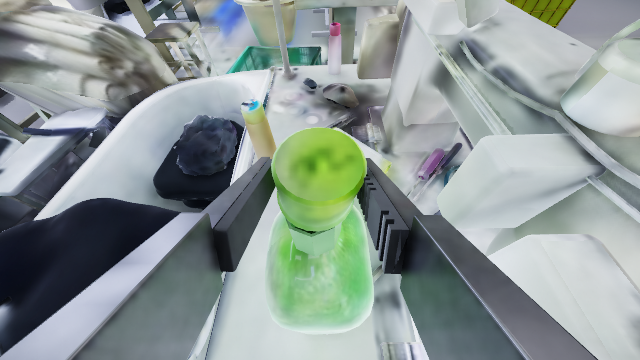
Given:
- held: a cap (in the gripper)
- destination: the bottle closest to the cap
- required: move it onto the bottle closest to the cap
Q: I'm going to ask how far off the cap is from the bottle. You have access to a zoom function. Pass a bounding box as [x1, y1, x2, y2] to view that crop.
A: [220, 100, 400, 280]
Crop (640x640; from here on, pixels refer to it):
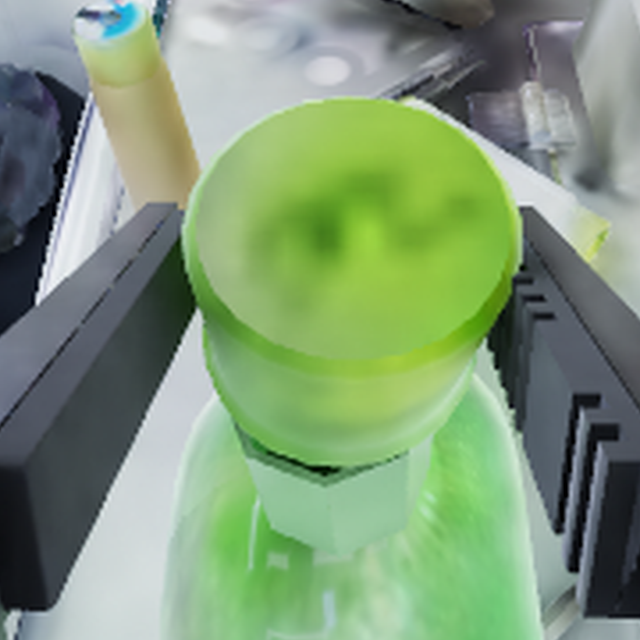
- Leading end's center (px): (340, 334)
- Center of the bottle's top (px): (328, 383)
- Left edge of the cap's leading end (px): (203, 349)
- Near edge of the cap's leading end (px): (355, 469)
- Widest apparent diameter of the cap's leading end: 270 px
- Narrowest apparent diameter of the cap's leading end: 248 px
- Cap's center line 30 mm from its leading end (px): (336, 217)
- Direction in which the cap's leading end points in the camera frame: [-0.01, 0.46, 0.89]
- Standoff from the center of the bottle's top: 0.80 cm
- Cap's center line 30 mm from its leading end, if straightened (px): (325, 181)
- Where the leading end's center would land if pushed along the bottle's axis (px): (343, 364)
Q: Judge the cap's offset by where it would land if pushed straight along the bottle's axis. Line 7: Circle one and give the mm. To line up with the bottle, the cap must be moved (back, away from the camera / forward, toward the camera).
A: Forward, toward the camera, 2.8 mm
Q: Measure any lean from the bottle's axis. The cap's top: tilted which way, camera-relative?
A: Toward the camera.
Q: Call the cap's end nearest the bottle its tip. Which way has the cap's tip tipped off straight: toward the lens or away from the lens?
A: Away from the lens, by 9°.
